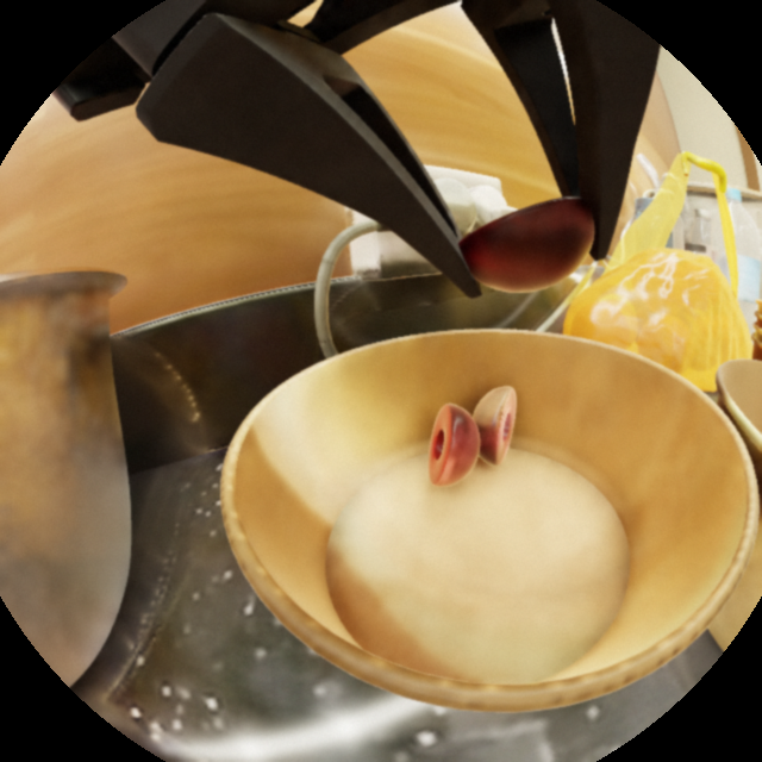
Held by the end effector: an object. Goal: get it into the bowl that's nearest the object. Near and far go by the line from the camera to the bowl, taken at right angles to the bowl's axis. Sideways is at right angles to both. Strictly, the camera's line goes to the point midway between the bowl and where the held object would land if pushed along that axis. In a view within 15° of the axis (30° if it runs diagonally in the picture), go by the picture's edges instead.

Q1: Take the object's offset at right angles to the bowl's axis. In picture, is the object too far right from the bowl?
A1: Yes

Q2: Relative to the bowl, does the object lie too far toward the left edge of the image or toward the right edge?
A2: It lies too far toward the right edge.

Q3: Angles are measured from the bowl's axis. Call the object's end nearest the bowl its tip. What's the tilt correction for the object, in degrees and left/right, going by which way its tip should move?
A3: 20° left

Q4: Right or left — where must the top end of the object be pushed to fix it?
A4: It must be pushed to the right.

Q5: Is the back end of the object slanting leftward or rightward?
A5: It slants leftward.

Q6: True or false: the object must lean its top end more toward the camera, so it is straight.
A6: True

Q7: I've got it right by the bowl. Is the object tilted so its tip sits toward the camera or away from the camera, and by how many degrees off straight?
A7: Tip toward the camera, 4°

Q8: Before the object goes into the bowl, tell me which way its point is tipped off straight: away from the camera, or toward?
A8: Toward
